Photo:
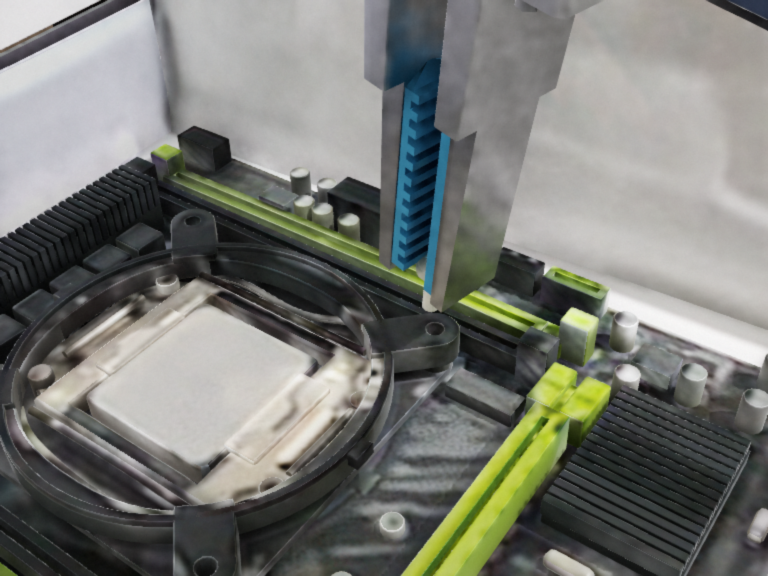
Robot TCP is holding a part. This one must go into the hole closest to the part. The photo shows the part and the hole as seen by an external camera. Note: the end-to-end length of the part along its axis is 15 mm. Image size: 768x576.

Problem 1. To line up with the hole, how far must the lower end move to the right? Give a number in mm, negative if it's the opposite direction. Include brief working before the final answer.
Lower end at (430, 306), hole at (434, 328)
Gap along the axis ≈ 5.8 mm
Pushed straight in, it lands at (430, 325)
Its miss has a component of 5.0 px to the left
Scale that way ≈ 4.21 px/mm
Offset = 5.0 / 4.21 = 1.2 mm
So: 1.2
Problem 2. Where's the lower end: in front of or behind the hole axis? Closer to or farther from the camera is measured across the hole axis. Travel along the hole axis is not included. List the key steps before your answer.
Lower end at (430, 306), hole at (434, 328)
Gap along the axis ≈ 5.8 mm
Pushed straight in, it lands at (430, 325)
Its miss has a component of 3.2 px away from the viewer
Scale that way ≈ 2.83 px/mm
Offset = 3.2 / 2.83 = 1.1 mm
So: behind
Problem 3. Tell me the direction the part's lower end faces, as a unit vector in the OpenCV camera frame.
[-0.04, 0.69, 0.73]
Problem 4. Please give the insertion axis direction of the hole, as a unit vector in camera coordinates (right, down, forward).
[0.02, 0.77, 0.64]
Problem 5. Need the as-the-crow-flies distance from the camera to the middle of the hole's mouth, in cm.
22.5 cm
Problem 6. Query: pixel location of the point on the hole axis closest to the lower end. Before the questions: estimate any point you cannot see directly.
(435, 310)
